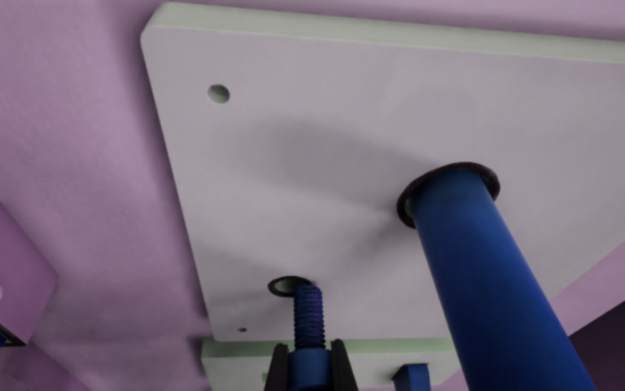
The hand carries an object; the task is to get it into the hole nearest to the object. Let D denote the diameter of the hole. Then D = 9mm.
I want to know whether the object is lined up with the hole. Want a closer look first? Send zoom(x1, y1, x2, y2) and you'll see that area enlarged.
zoom(230, 210, 400, 380)
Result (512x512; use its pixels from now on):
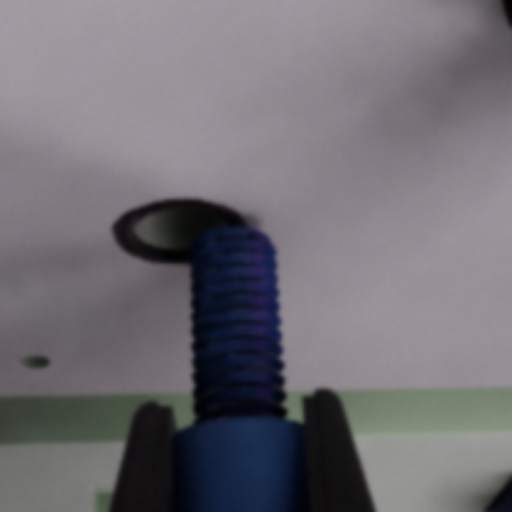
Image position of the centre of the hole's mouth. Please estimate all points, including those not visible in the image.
(181, 233)
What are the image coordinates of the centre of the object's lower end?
(232, 245)
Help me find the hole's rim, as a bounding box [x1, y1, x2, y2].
[133, 208, 229, 256]
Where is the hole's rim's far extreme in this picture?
(182, 256)
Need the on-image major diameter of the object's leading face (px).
87
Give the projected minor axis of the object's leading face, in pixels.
37
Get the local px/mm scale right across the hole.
10.6
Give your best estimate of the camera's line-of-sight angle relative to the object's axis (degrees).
65.4
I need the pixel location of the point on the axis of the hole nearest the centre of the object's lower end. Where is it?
(181, 250)
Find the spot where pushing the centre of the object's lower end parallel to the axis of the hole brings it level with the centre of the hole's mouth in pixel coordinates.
(232, 228)
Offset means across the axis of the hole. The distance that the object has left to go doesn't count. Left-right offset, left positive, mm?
-4.8 mm
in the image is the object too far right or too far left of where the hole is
too far right
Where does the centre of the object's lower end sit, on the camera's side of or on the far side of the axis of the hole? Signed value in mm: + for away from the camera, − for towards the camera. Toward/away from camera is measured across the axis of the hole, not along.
-0.5
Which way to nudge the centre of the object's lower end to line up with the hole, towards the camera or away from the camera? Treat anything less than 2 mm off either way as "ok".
ok
